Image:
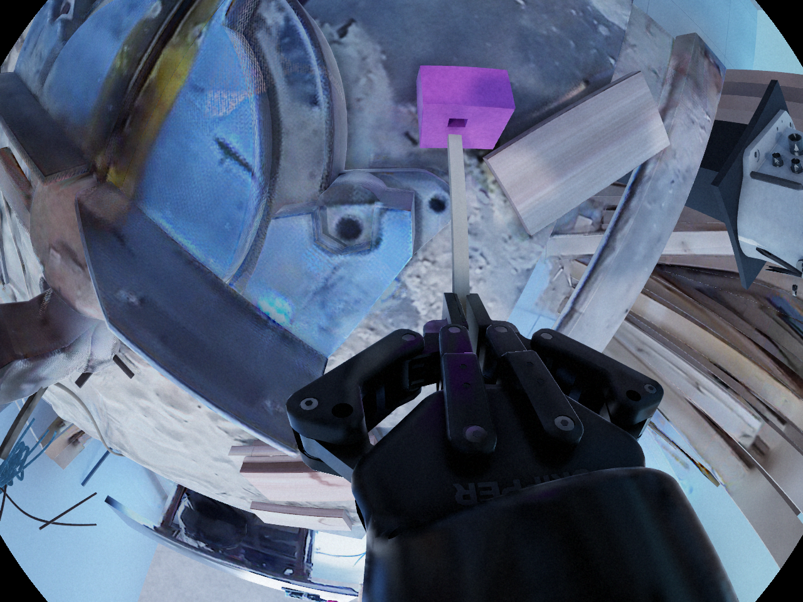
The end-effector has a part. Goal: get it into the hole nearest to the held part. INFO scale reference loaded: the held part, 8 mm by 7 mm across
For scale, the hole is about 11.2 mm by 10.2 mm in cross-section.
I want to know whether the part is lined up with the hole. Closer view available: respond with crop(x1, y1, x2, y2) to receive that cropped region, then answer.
crop(400, 90, 500, 190)
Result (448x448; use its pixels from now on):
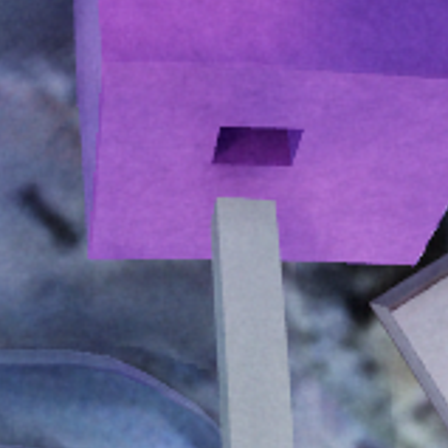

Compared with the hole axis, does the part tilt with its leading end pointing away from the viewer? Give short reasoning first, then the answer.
If it were straight, the part would be seen about 61° from end-on
It's seen about 55° from end-on
Its rear end leans 61 - 55 = 6° toward the viewer, so its leading end points away from the viewer
Answer: yes

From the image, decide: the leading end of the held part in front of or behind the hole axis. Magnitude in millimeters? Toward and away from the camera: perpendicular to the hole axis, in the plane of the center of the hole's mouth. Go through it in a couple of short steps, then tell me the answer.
Leading end at [242, 212], hole at [256, 146]
Gap along the axis ≈ 7.0 mm
Pushed straight in, it lands at [237, 170]
Its miss has a component of 22.7 px away from the viewer
Scale that way ≈ 3.59 px/mm
Offset = 22.7 / 3.59 = 6.3 mm
Answer: 6.3 mm behind
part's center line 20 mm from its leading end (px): [250, 333]
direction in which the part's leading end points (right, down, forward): [0.01, -0.99, 0.11]
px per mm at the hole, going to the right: 7.4
